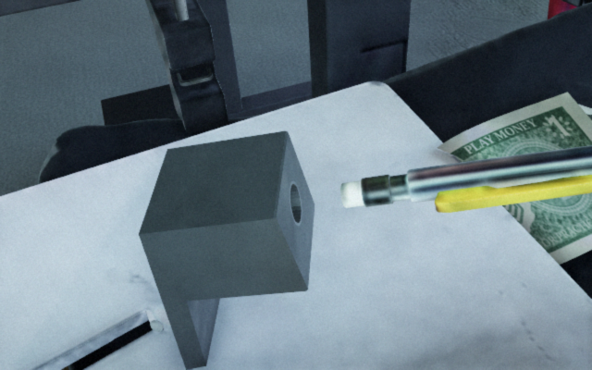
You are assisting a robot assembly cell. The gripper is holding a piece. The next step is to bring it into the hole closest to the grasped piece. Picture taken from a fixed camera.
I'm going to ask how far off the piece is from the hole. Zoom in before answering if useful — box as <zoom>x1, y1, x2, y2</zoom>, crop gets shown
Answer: <zoom>260, 60, 530, 330</zoom>
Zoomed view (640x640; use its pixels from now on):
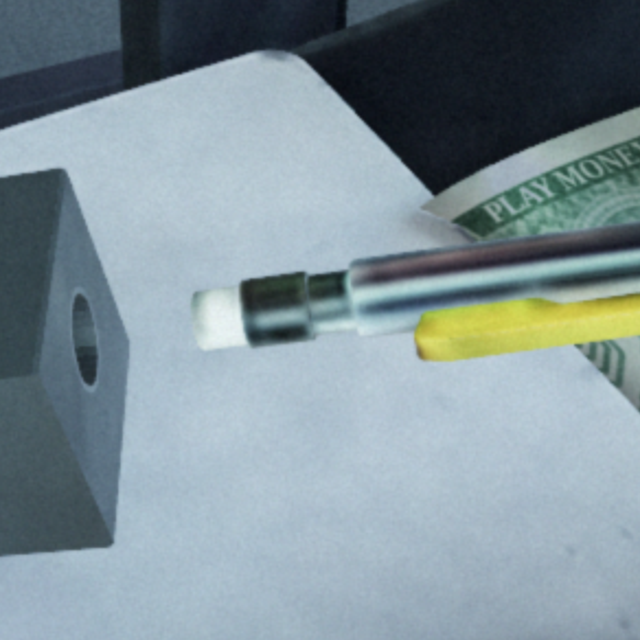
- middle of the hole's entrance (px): (85, 339)
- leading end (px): (196, 321)
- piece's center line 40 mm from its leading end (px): (599, 267)
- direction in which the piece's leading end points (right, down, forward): [-0.96, 0.13, 0.25]
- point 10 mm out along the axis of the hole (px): (175, 328)
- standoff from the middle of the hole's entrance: 12.6 mm
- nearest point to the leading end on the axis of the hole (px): (199, 325)
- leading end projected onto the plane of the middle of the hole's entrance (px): (80, 335)
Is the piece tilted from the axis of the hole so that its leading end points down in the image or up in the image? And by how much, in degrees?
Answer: down, 0.6 degrees
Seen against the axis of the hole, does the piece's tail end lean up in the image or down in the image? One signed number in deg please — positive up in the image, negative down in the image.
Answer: +0.6
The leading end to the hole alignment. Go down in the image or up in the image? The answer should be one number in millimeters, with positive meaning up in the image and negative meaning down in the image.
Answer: -0.5
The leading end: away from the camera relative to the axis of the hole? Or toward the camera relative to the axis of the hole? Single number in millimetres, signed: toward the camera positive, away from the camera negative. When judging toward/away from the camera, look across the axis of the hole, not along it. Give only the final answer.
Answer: +1.8
